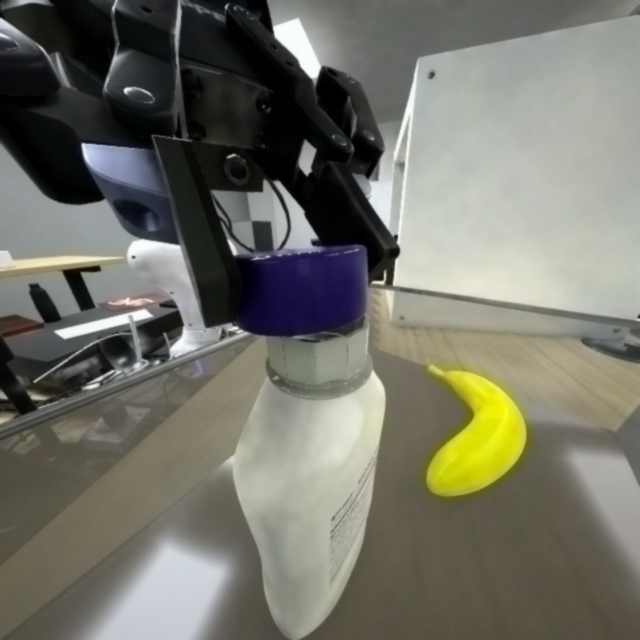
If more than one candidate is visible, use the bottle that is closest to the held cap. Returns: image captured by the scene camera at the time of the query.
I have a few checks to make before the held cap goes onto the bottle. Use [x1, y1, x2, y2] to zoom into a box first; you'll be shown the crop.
[130, 210, 380, 460]
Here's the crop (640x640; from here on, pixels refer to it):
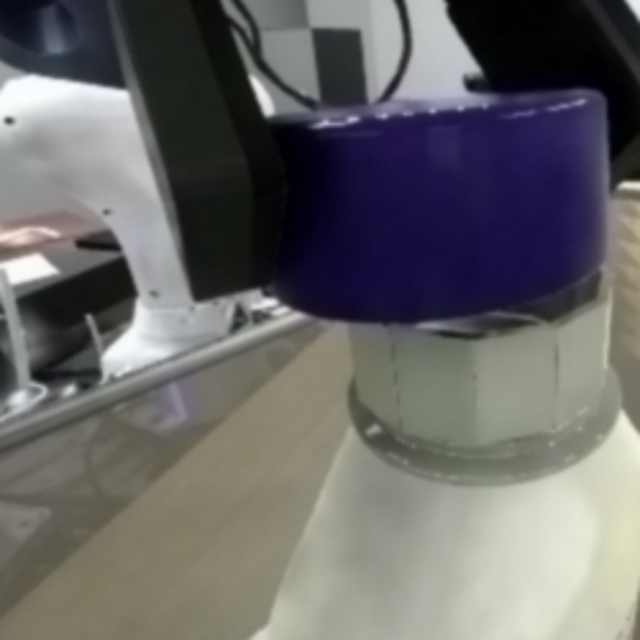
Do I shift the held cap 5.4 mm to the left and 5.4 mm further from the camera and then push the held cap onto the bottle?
No. That move goes the wrong way. Tilt the held cap's top 3° to the right and 3° nearer to the camera, pivoting on its bottom. Shift the held cap 5.4 mm to the right and 5.4 mm further from the camera. Then slide it straight on.
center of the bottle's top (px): [478, 273]
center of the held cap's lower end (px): [435, 255]
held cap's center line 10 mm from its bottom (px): [426, 173]
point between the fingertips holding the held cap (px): [470, 210]
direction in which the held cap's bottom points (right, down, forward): [0.08, 0.93, 0.35]
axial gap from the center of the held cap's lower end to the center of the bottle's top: 4.9 mm
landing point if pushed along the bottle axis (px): [438, 291]
